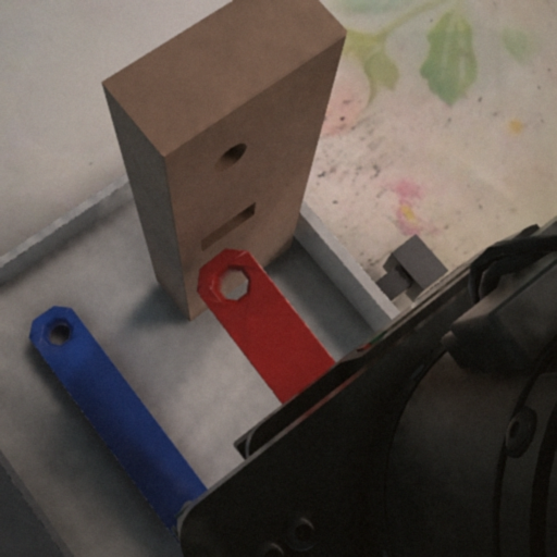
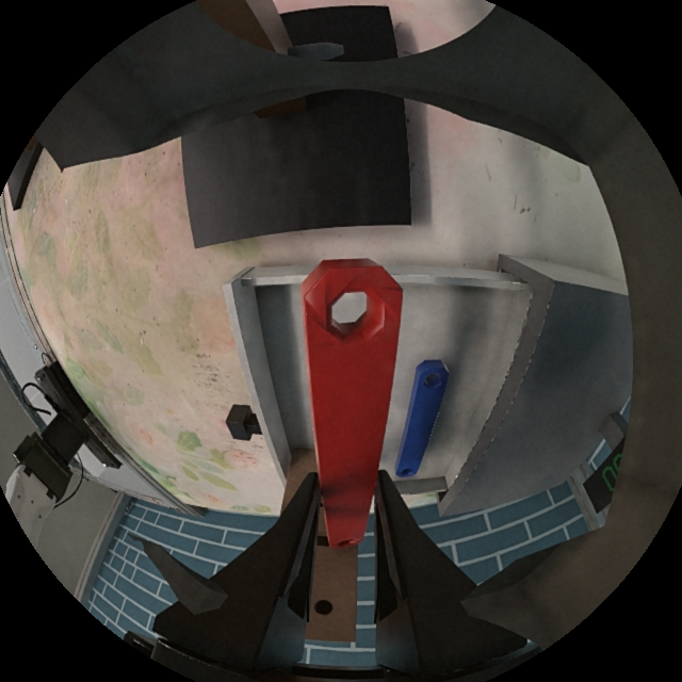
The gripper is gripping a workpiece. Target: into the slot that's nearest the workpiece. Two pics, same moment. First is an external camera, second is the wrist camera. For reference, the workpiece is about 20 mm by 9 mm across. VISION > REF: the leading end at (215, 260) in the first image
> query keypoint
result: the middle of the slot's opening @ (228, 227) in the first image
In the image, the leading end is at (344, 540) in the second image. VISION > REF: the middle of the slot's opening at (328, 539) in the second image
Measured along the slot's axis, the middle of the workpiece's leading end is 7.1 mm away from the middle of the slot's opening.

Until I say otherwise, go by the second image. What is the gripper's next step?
Twist the workpiece 15° clockwise, as seen from its back end. Shift the workpiece 10 mm to the left and 5 mm away from the viewer. Then slide it straight in.

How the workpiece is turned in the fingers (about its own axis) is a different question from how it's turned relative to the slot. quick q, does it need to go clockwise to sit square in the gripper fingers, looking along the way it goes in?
yes

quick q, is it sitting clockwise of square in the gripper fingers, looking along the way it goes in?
no
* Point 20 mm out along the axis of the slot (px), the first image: (267, 274)
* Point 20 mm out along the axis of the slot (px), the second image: (326, 530)
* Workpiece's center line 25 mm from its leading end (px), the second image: (345, 528)
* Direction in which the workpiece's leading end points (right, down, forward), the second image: [0.00, 0.88, 0.47]
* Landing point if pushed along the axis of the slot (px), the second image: (345, 543)
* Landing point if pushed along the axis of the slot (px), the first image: (201, 243)

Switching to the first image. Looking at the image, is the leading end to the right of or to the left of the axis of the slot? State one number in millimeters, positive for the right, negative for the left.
-10

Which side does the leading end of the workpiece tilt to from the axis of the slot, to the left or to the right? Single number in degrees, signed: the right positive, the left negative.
1
